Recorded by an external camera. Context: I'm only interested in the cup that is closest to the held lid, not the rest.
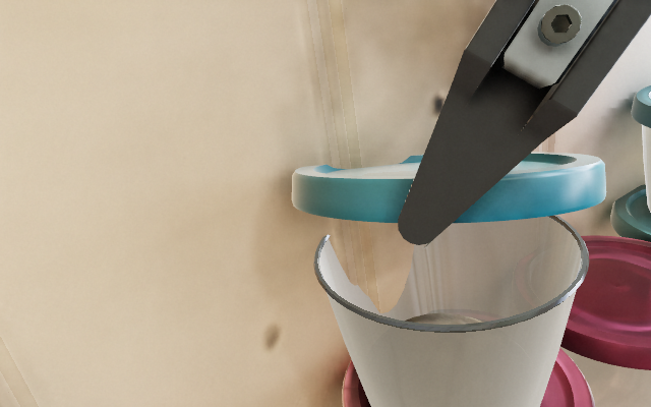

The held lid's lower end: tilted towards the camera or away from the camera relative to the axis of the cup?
towards
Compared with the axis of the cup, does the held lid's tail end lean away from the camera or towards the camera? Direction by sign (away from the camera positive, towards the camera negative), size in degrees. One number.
15.8
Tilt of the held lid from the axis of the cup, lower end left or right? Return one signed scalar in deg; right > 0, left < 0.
-2.0
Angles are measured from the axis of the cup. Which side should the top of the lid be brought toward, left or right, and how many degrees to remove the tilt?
Left, 2.0°
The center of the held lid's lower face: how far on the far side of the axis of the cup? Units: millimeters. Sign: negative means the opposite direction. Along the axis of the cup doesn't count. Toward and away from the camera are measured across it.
-0.5
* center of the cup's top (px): (441, 242)
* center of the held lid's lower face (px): (437, 193)
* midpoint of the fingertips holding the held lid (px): (411, 219)
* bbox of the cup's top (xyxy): [313, 190, 589, 328]
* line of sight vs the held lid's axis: 81.7°
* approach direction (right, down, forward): [0.15, 0.90, 0.40]
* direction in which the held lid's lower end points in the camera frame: [0.06, 0.99, 0.16]
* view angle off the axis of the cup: 60.1°
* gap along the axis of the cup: 16.0 mm
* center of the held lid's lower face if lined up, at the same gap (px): (438, 193)
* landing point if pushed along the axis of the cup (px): (439, 243)
